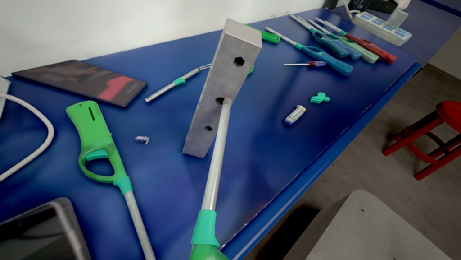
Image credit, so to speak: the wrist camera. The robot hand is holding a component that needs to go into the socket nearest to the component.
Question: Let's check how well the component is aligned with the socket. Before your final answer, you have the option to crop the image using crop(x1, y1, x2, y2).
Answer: crop(160, 50, 260, 150)
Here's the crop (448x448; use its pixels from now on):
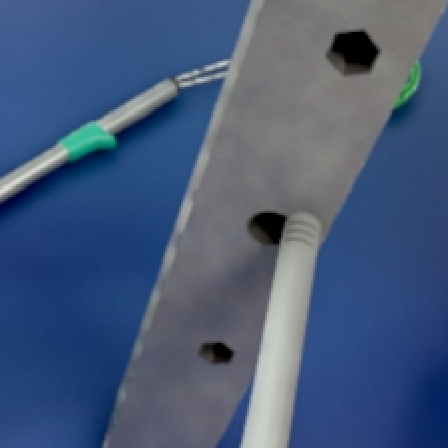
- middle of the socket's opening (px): [273, 228]
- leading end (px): [304, 221]
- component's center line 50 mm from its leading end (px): [279, 405]
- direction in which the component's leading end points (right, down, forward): [0.09, -0.78, 0.62]
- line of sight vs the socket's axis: 42°
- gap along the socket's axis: 2.9 mm
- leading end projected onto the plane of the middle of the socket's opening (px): [305, 212]
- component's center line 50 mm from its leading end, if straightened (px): [283, 402]
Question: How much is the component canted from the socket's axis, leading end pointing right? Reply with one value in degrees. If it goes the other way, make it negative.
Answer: +1
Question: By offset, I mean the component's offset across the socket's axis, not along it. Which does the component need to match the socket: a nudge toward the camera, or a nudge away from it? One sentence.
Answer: It needs a nudge away from the camera.
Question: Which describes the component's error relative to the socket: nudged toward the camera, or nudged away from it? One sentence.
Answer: It's nudged toward the camera.
